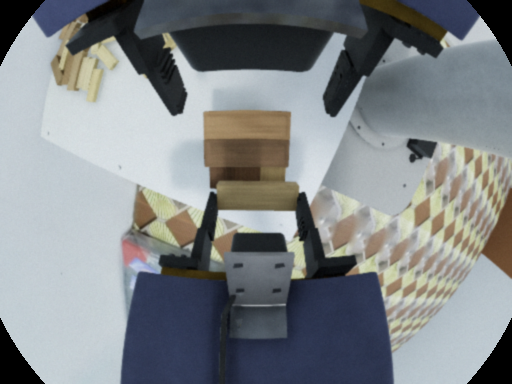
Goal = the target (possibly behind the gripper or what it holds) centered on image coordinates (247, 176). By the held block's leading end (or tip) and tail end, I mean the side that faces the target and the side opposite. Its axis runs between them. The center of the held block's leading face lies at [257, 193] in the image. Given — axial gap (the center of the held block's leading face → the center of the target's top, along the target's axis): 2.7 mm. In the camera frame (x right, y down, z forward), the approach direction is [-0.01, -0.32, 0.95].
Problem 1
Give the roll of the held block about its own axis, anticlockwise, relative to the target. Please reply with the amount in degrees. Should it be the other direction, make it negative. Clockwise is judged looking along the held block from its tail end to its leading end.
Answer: 1
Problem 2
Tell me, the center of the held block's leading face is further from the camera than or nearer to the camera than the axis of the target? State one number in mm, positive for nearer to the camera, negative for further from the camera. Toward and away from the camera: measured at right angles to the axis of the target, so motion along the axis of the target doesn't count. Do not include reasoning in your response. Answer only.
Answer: -13.7
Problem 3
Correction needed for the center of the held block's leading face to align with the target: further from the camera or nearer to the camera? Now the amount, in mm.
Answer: 13.7 mm nearer
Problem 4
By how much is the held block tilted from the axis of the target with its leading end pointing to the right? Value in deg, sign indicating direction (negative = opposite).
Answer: 1
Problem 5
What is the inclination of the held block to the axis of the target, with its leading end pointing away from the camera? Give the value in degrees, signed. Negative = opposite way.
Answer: 0
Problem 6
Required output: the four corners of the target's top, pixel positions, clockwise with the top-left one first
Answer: [234, 163], [260, 163], [259, 189], [234, 189]
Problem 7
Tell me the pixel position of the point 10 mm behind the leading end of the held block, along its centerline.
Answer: [257, 197]
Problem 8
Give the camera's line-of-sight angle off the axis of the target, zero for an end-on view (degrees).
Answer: 15
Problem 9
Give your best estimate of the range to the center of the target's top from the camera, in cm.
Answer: 16.8 cm
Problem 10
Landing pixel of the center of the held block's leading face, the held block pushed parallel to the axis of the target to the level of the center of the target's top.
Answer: [257, 192]
